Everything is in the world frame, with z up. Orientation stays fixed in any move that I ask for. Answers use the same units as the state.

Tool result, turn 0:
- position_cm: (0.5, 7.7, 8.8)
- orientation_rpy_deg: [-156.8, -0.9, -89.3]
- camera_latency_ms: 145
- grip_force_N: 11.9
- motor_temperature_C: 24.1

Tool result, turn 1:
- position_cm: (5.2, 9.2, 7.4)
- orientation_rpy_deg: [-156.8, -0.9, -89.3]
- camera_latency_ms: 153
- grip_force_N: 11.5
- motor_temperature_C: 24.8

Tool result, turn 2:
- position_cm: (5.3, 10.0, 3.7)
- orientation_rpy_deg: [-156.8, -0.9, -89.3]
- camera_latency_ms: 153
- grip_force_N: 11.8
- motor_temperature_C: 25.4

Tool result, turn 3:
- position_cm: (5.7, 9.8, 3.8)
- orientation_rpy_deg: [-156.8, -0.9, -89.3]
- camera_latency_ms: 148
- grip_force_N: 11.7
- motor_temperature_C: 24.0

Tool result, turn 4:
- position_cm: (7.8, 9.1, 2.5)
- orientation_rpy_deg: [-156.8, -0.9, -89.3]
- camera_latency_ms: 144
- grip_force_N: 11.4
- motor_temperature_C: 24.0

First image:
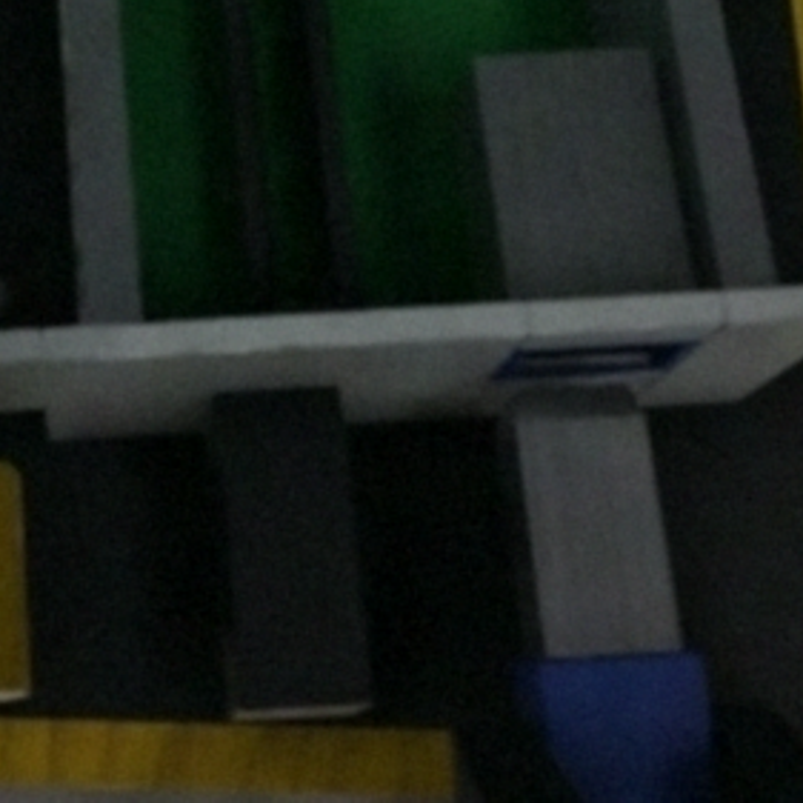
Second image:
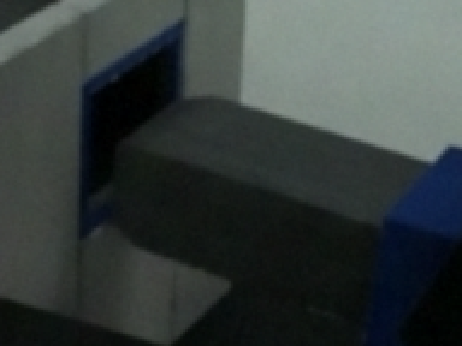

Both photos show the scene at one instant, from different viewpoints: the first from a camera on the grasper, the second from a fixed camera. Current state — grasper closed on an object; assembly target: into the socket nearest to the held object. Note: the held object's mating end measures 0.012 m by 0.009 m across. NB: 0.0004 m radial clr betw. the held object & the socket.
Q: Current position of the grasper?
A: (7.8, 9.1, 2.5)

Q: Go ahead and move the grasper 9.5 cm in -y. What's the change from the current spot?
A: (0.0, -9.5, 0.0)
